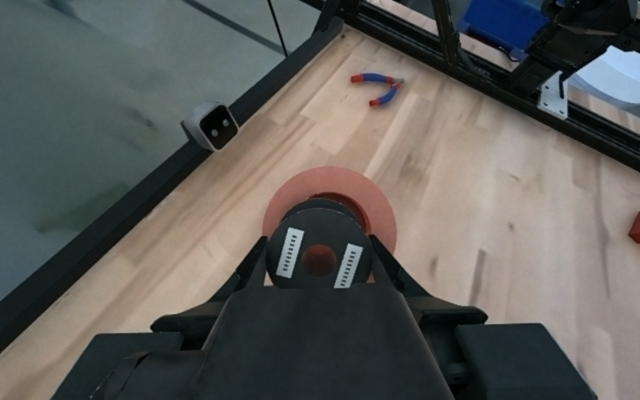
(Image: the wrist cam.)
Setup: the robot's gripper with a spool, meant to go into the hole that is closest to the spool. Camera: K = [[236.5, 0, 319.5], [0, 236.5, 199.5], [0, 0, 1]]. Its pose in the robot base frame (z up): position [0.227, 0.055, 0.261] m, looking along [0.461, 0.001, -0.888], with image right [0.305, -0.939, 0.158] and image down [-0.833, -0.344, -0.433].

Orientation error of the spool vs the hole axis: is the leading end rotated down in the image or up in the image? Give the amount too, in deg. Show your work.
Leading end at [319, 241]
30 mm back along its center line: [319, 256]
If it were straight, that would be at [319, 248]
The difference has a component of 8.5 px down in the image
At about 1.46 px/mm, that's 8.5 / 1.46 = 5.8 mm
Its rear end leans asin(5.8 / 30) = 11° that way, so its leading end points up in the image
Answer: up, 11°

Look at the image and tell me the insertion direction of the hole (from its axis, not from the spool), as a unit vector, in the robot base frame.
[0.46, 0.00, -0.89]

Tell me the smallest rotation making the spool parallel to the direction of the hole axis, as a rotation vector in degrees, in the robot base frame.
[-3, 11, -2]

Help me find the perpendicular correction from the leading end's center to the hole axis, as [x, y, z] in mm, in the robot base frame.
[6.4, -6.5, 3.3]

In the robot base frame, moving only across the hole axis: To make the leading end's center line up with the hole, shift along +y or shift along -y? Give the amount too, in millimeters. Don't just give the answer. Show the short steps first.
Move right ≈ 8.6 mm, along [0.31, -0.94, 0.16]
Move down in the image ≈ -4.5 mm, along [-0.83, -0.34, -0.43]
y: 8.6 × -0.94 + -4.5 × -0.34 = -6.6 mm
Answer: -y, 6.6 mm

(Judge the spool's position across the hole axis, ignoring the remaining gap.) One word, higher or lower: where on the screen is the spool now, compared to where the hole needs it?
lower

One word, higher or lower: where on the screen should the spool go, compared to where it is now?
higher
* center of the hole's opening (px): [329, 233]
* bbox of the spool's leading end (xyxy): [276, 198, 363, 280]
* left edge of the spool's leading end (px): [275, 241]
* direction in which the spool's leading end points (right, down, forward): [0.01, -0.19, 0.98]
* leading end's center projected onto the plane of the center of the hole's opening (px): [319, 239]
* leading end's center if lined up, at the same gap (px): [329, 235]
